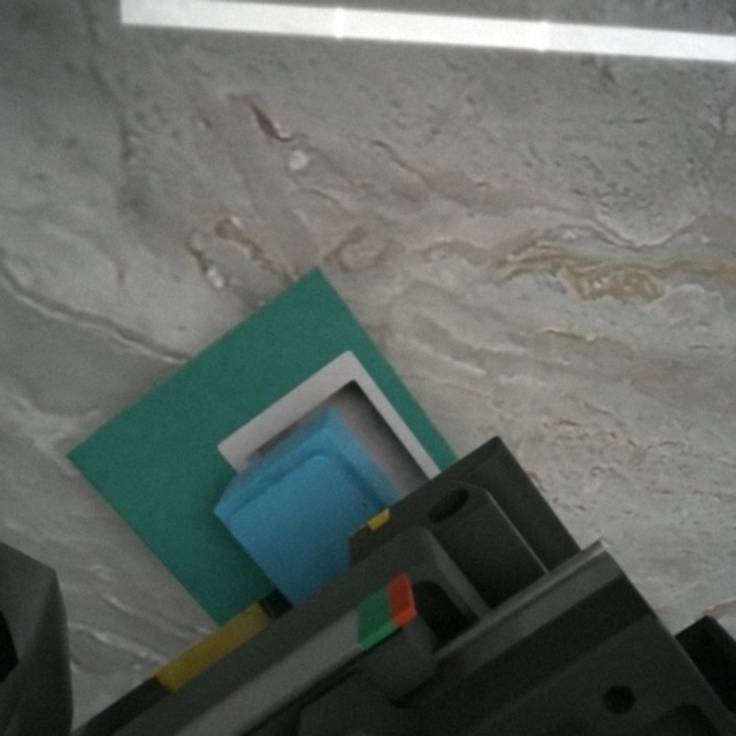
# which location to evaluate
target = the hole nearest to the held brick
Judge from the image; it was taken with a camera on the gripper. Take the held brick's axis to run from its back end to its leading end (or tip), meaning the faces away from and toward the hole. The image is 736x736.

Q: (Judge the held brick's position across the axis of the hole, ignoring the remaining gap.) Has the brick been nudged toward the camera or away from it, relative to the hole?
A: Away from it
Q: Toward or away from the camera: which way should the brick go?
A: Toward the camera
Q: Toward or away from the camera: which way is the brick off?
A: Away from the camera
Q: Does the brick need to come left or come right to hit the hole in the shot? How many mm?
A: Right, 5.4 mm
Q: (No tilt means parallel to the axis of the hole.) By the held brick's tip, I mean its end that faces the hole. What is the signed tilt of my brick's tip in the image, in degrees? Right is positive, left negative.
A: 4°
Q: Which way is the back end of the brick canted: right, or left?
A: It's canted left.
